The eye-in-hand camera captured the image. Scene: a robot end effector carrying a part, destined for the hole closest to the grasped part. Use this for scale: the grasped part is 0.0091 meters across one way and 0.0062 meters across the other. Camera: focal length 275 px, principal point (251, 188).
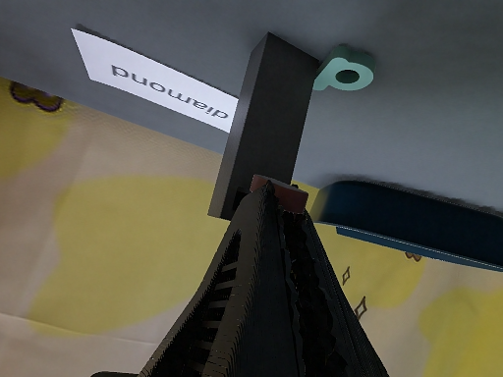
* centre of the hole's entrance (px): (248, 201)
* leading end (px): (259, 183)
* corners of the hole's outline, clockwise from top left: (237, 186), (264, 194), (259, 217), (231, 209)
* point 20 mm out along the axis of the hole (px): (269, 202)
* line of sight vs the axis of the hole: 22.9°
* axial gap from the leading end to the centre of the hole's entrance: 21 mm
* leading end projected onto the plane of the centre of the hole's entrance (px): (239, 185)
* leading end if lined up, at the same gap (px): (270, 203)
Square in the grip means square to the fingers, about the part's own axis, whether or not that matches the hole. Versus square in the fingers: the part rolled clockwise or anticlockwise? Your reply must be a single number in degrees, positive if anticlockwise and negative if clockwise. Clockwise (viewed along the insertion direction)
7.5
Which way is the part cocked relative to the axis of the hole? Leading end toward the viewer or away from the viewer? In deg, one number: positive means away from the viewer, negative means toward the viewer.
4.1
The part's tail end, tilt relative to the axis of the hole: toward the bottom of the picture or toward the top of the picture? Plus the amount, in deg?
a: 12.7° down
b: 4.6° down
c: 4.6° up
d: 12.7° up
a
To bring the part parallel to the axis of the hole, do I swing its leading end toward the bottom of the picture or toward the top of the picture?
down
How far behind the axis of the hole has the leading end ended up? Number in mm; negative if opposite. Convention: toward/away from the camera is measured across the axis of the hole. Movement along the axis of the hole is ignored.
-4
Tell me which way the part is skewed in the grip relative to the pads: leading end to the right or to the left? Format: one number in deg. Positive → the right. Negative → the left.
-0.3
